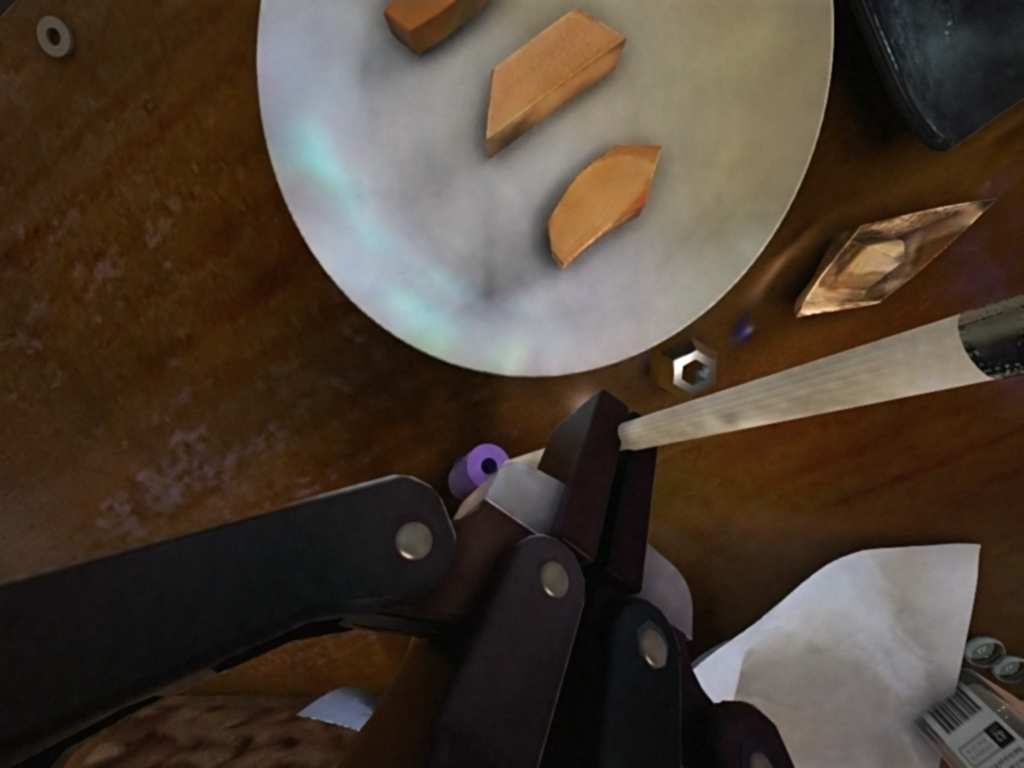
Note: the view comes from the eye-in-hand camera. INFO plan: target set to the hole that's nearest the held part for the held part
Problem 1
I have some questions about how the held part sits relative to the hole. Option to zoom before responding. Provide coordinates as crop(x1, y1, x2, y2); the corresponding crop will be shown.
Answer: crop(440, 420, 540, 520)
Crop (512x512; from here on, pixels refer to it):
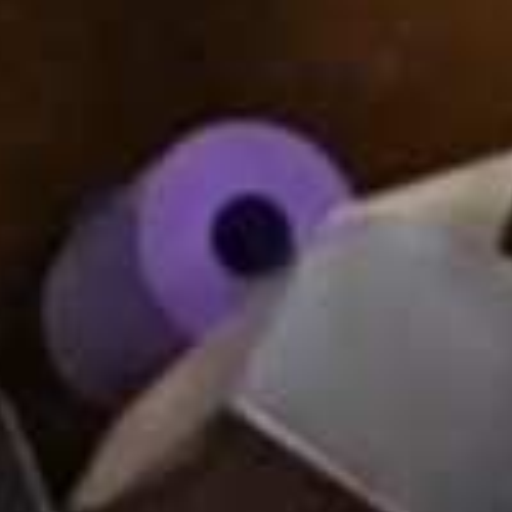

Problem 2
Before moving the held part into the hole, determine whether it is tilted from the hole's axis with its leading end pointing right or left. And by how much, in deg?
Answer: Right, 3°

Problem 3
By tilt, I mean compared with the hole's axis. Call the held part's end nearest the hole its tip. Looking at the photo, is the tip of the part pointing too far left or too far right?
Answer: It's pointing too far right.

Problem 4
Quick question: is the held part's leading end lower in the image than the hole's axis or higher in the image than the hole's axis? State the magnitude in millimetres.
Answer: Lower, 2.4 mm

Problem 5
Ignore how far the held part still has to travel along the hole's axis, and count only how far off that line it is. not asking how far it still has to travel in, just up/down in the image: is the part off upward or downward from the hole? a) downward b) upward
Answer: a

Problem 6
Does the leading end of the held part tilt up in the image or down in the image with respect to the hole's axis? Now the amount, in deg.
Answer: Up, 7°

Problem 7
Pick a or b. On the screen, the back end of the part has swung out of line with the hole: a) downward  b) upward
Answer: a

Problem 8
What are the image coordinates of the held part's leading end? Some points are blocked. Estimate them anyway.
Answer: (284, 261)

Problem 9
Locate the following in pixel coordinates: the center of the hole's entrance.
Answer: (251, 235)

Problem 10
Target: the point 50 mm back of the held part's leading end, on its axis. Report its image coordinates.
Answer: (491, 209)

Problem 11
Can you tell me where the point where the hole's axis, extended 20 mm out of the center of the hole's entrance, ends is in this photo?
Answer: (326, 183)

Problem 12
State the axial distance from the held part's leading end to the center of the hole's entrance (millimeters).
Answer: 1.8 mm

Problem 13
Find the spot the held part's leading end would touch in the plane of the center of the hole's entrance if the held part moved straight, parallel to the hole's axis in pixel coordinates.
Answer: (278, 265)

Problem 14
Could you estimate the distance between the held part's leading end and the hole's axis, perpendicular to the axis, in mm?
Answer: 3.4 mm
